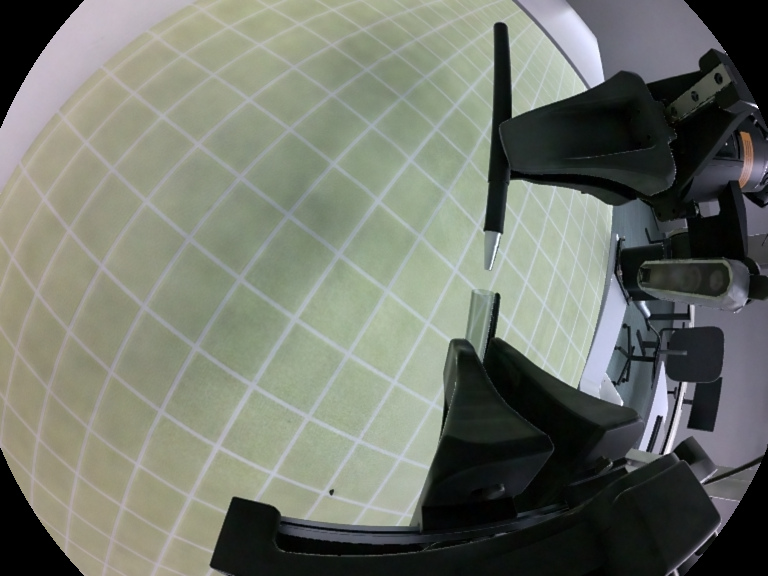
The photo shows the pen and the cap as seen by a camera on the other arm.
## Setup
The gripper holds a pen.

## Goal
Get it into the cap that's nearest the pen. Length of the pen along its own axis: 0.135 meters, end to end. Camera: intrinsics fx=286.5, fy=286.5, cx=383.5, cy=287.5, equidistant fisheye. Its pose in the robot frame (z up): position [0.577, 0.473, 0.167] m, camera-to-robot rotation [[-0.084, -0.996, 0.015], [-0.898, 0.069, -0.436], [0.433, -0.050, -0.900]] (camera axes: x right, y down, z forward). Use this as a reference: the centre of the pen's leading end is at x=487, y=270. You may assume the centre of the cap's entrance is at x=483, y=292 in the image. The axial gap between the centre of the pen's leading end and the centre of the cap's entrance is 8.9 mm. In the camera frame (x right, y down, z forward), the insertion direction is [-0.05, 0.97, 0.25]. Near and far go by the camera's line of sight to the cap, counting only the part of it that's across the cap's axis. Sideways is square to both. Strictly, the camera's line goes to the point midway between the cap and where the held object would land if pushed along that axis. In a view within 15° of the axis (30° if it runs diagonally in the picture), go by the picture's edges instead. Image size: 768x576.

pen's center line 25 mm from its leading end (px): x=495, y=210
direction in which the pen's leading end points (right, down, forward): [-0.15, 0.98, 0.10]
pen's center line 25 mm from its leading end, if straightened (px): x=493, y=208

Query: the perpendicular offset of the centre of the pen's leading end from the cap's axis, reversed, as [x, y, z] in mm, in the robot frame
[-0.1, 1.6, 0.4]

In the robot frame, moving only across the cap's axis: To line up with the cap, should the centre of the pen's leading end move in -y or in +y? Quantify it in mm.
2 mm +y

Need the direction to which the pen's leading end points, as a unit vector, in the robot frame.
[-0.97, 0.16, -0.20]

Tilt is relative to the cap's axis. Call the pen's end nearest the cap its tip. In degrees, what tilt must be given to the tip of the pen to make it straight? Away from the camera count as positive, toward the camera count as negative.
+11°

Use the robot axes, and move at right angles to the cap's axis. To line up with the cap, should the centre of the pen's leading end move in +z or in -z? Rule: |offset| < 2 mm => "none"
none

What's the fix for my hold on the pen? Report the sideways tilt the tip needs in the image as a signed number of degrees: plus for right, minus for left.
2°
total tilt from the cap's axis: 11°
